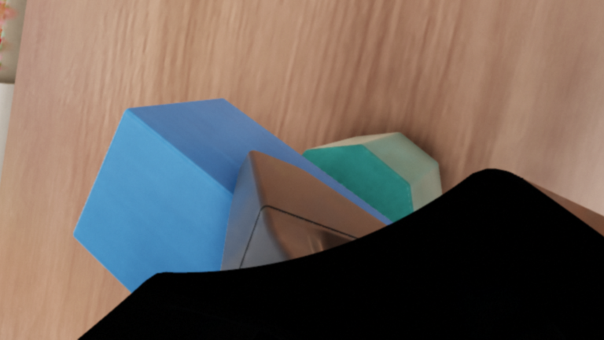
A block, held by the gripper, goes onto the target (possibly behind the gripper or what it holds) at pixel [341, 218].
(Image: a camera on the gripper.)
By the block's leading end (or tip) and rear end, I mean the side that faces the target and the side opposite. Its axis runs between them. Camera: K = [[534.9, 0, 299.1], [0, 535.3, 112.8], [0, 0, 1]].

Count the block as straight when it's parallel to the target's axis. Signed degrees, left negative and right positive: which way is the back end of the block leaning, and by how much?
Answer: -3°

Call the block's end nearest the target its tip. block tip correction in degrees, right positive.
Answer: -3

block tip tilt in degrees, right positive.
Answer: 3

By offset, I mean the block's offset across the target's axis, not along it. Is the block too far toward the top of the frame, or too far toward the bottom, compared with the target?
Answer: Too far toward the top

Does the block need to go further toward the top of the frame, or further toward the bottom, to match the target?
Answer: Further toward the bottom

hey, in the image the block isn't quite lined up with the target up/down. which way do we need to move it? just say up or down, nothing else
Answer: down

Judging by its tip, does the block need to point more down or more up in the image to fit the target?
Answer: down

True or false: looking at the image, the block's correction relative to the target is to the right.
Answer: True
